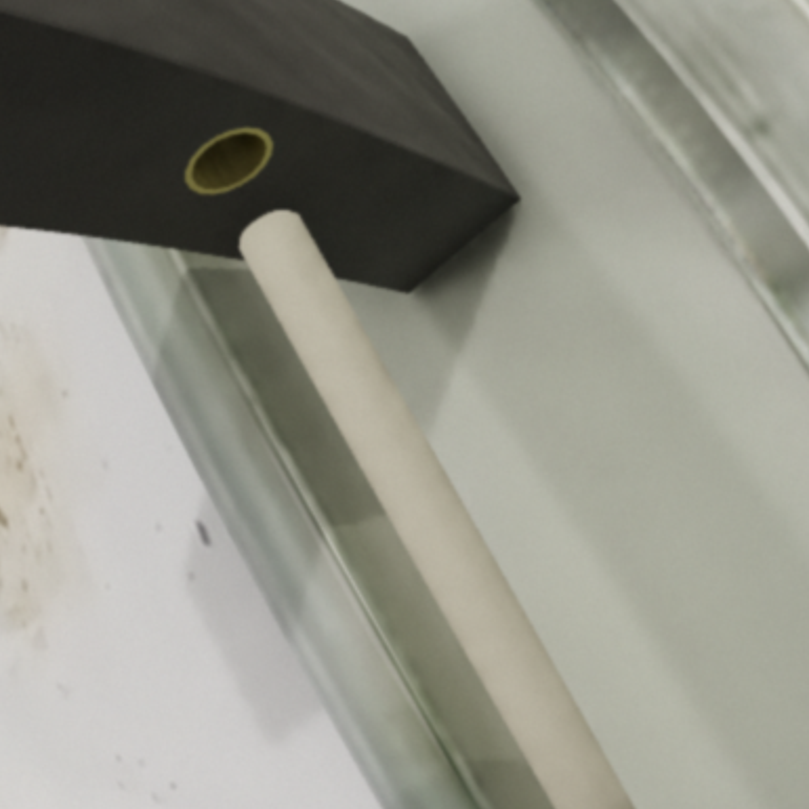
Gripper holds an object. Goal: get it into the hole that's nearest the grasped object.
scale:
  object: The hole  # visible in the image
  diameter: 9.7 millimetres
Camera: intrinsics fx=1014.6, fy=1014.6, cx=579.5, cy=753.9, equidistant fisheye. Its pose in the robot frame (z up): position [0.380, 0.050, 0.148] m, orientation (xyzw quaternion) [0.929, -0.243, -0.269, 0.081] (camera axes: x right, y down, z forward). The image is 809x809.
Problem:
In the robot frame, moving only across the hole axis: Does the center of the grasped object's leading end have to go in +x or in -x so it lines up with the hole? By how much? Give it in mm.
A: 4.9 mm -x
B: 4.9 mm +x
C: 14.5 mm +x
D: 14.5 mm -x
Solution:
A
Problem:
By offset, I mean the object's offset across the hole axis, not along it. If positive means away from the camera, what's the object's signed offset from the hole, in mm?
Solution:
-8.8 mm
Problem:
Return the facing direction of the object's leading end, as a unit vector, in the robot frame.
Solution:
[0.07, 0.99, 0.11]
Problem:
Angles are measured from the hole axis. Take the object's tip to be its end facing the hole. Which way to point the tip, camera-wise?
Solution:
Away from the camera.
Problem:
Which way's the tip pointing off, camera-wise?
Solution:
Toward the camera.
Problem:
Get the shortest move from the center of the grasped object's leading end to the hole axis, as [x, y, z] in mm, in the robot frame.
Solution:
[-4.9, 0.0, -7.4]
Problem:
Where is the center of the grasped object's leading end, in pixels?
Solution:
x=267, y=228
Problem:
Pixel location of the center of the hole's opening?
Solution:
x=229, y=161
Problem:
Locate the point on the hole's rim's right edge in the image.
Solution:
x=265, y=141
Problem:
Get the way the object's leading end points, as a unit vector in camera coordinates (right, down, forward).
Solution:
[-0.49, -0.86, -0.15]
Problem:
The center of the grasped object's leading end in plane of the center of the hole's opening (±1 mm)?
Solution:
No
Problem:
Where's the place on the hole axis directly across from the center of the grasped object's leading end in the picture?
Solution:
x=286, y=264
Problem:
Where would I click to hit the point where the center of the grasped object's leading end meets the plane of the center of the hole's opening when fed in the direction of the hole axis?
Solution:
x=207, y=122
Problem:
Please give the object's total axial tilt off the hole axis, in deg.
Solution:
8
